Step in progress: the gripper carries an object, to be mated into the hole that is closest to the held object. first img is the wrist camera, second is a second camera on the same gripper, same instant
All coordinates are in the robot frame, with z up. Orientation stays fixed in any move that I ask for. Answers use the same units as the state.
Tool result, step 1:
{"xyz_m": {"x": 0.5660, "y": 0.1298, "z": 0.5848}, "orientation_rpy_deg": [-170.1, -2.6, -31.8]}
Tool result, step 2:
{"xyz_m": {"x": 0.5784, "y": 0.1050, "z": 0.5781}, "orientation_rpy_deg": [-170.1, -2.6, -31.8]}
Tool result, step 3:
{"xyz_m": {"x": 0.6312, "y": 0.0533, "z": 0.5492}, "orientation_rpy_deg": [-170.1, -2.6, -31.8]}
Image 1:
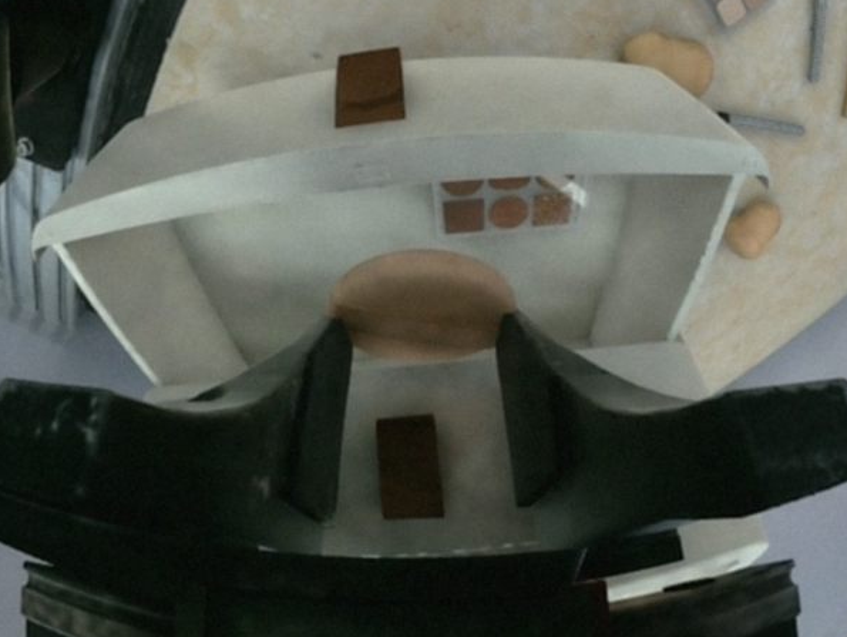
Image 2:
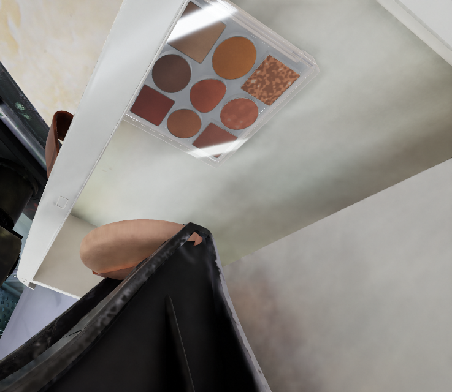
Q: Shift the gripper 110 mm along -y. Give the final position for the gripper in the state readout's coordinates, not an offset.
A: {"x": 0.6312, "y": -0.0567, "z": 0.5492}
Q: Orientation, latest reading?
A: [-170.1, -2.6, -31.8]
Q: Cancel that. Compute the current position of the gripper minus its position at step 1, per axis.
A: {"x": 0.0652, "y": -0.0765, "z": -0.0356}
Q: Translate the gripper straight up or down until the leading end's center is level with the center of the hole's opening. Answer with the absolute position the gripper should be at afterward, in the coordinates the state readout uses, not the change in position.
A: {"x": 0.6312, "y": 0.0533, "z": 0.5386}
